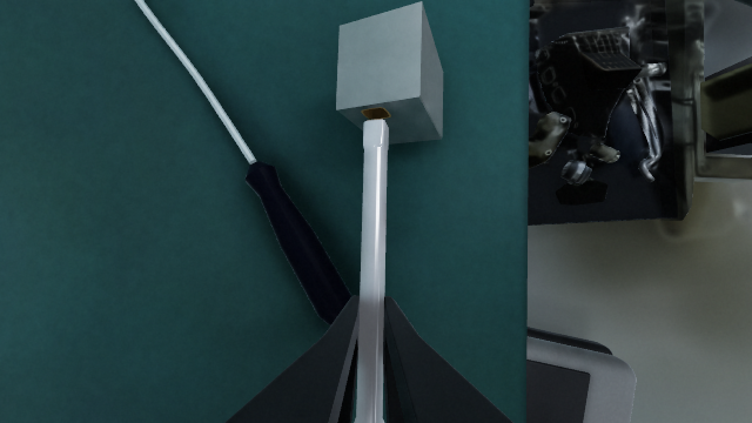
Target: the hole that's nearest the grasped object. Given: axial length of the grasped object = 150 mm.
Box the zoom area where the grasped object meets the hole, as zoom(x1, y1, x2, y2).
zoom(300, 60, 450, 210)
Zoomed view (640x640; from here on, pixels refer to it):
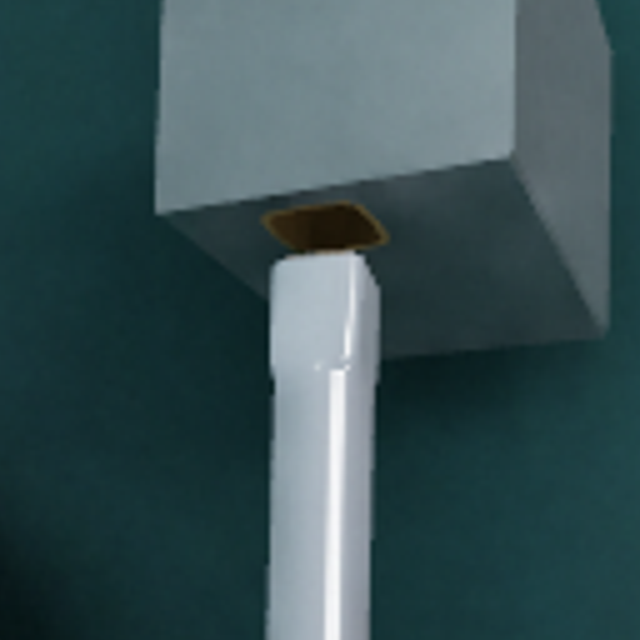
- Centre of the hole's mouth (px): [325, 229]
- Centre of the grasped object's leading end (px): [326, 268]
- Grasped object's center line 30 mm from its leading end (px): [320, 555]
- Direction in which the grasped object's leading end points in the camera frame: [0.02, -0.99, 0.13]
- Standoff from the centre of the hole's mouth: 7.6 mm
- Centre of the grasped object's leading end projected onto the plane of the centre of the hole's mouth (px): [329, 196]

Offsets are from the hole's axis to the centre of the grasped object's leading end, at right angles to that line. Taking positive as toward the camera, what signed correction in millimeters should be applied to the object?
-8.2 mm

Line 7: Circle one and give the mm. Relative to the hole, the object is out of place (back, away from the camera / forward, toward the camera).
Forward, toward the camera, 8.2 mm

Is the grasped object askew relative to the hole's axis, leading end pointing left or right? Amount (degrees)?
0°
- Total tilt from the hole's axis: 4°
